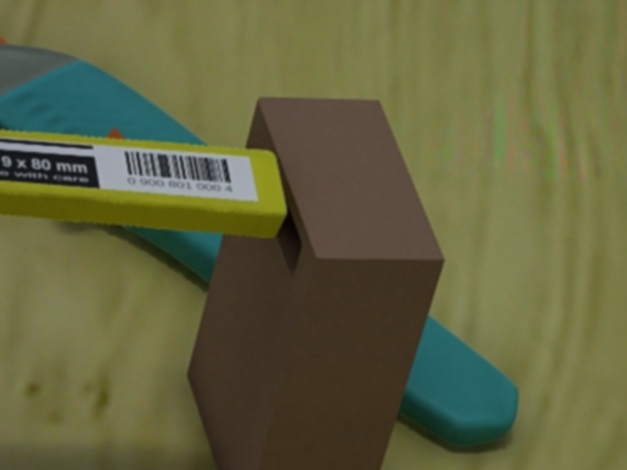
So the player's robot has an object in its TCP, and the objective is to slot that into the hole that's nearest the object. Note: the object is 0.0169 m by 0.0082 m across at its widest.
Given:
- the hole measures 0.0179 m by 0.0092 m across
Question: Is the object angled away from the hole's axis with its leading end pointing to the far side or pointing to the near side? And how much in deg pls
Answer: Far side, 2 degrees

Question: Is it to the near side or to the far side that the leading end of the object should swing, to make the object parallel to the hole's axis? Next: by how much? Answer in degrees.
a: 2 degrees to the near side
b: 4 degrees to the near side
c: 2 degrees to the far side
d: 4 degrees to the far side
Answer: a

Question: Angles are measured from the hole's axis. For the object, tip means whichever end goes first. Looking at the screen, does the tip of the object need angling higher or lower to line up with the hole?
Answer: Higher

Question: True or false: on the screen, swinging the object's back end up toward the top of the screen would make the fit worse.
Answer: True

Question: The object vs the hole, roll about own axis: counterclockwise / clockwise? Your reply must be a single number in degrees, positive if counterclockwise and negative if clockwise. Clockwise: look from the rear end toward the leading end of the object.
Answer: -11

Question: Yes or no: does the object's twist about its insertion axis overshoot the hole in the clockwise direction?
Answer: Yes
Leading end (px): (276, 194)
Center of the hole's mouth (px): (286, 232)
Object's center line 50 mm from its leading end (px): (30, 174)
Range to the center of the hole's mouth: 72.4 cm
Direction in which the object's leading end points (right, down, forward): [0.93, 0.07, 0.36]
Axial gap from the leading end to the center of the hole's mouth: 3.1 mm
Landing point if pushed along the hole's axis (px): (291, 194)
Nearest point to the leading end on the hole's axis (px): (271, 232)
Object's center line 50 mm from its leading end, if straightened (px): (27, 190)
